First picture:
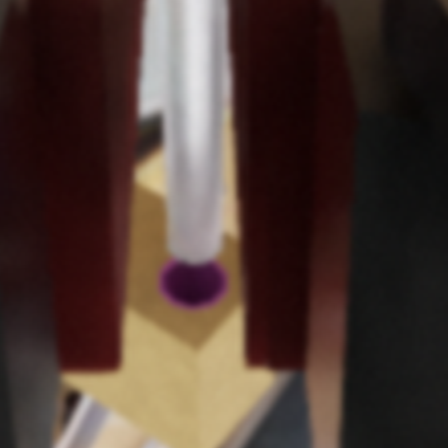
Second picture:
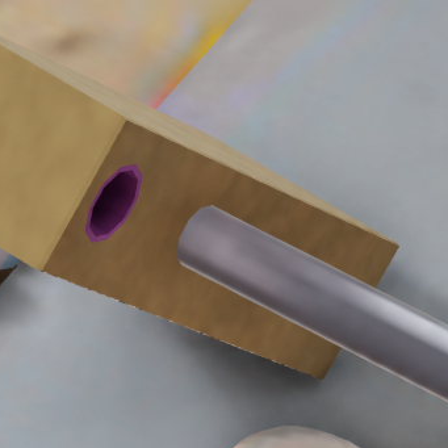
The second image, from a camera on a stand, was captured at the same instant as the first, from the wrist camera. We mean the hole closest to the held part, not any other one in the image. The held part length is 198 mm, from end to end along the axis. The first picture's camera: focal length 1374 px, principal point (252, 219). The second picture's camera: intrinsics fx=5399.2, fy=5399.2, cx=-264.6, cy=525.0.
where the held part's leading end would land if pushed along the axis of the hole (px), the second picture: (115, 187)
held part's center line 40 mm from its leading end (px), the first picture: (191, 17)
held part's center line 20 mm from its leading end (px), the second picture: (348, 312)
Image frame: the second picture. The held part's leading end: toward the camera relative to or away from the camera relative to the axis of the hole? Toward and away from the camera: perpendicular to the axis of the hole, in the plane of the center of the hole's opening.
toward
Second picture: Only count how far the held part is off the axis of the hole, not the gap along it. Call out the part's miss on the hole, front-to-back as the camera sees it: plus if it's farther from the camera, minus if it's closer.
-2 mm
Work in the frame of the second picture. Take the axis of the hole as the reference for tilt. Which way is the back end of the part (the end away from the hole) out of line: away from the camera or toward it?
Toward it
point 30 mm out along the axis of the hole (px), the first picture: (190, 124)
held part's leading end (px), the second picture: (196, 234)
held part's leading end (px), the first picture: (195, 242)
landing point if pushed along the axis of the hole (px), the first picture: (195, 295)
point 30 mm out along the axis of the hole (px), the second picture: (337, 335)
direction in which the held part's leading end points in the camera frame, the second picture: [-0.75, -0.43, 0.50]
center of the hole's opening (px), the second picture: (113, 203)
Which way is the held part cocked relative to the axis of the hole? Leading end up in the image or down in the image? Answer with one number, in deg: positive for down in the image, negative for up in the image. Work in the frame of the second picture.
3.0
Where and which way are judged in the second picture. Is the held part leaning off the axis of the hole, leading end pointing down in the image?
yes
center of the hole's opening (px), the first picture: (193, 281)
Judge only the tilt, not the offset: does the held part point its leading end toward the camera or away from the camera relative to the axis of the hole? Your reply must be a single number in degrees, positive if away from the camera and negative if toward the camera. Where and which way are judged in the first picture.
4.1
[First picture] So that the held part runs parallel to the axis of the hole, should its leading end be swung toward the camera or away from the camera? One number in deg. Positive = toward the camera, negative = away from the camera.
4.1
